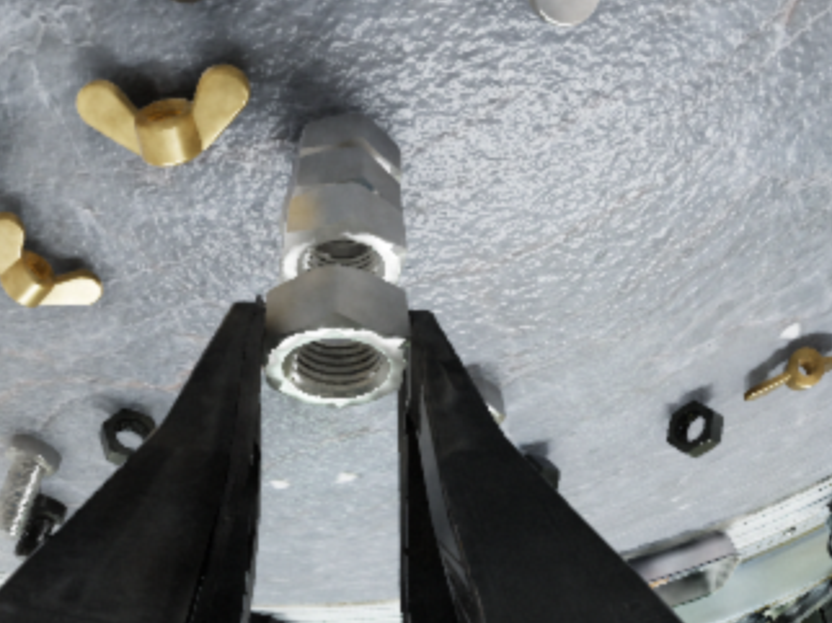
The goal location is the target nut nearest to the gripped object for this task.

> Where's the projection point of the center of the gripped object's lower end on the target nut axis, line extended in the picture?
[338, 319]

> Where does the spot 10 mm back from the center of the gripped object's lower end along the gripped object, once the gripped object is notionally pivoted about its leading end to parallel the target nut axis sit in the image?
[334, 356]

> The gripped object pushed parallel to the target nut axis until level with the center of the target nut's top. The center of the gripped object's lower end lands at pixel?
[338, 264]

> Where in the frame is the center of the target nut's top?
[340, 271]

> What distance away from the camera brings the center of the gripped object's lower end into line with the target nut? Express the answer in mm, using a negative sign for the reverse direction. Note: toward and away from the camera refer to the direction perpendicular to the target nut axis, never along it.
2

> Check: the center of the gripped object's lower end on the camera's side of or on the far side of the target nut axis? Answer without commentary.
camera's side

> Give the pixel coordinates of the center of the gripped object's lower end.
[336, 312]
